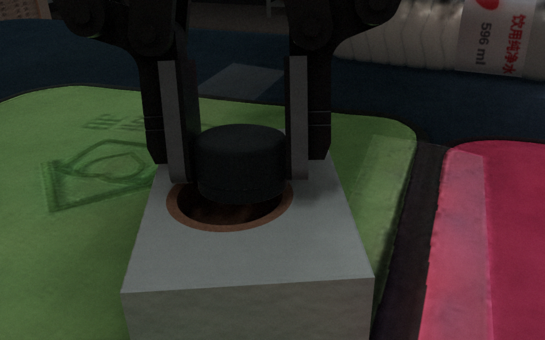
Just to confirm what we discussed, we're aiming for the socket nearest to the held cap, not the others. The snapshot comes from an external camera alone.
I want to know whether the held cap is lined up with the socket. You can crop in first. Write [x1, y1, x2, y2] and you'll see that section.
[110, 80, 370, 340]
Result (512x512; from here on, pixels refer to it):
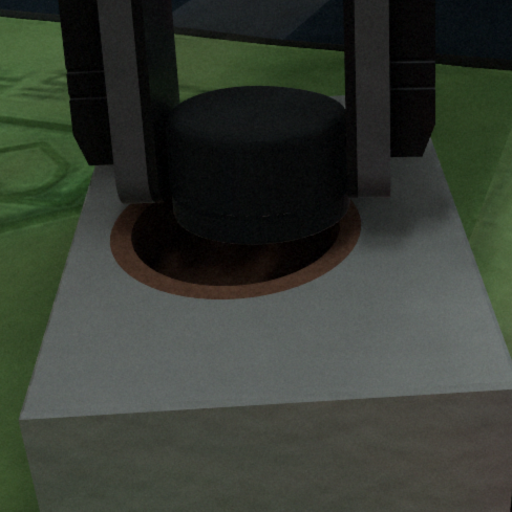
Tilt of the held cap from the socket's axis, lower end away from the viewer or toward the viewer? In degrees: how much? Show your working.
Lower end at (262, 209)
10 mm back along its center line: (259, 153)
If it were straight, that would be at (259, 156)
The difference has a component of 3.3 px away from the viewer
At about 2.84 px/mm, that's 3.3 / 2.84 = 1.2 mm
Its back end leans asin(1.2 / 10) = 7° that way, so its lower end points toward the viewer
Answer: 7° toward
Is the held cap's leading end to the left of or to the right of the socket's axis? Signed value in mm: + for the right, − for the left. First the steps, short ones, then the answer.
Lower end at (262, 209), socket at (236, 225)
Gap along the axis ≈ 3.5 mm
Pushed straight in, it lands at (263, 227)
Its miss has a component of 27.1 px to the right
Scale that way ≈ 5.93 px/mm
Offset = 27.1 / 5.93 = 4.6 mm
Answer: 4.6
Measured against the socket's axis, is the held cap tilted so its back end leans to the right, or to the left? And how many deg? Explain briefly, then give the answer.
Lower end at (262, 209)
10 mm back along its center line: (259, 153)
If it were straight, that would be at (259, 156)
The difference has a component of 0.9 px to the right
At about 6.17 px/mm, that's 0.9 / 6.17 = 0.1 mm
Its back end leans asin(0.1 / 10) = 1° that way, so its lower end points to the left
Answer: 1° right
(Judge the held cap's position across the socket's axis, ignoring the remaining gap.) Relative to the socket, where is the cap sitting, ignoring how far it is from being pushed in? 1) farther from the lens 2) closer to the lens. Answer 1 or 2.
2
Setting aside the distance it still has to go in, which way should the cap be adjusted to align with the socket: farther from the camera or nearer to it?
Farther
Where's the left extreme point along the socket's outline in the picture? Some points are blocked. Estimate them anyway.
(131, 233)
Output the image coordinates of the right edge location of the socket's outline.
(339, 217)
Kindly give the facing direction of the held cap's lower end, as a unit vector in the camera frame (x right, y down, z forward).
[0.02, 0.93, 0.38]
